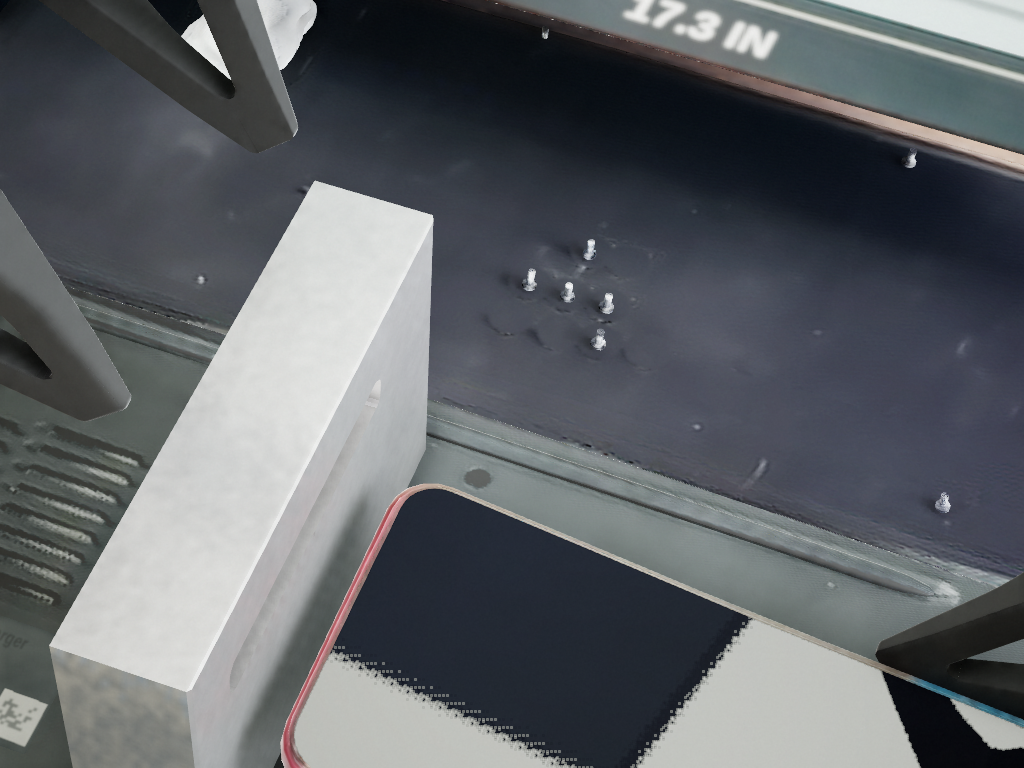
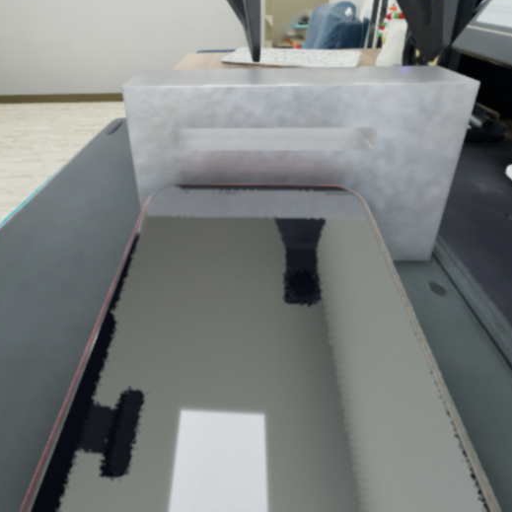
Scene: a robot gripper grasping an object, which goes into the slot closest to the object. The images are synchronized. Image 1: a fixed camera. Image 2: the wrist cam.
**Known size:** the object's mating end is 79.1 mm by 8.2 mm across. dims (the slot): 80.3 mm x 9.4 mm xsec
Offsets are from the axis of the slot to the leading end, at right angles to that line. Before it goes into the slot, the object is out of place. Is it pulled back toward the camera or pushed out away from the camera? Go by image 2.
Pushed out

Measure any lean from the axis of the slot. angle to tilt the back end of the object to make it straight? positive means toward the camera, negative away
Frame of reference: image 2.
+8°

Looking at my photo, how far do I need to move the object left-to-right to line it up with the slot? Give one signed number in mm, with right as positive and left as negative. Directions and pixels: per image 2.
+9 mm
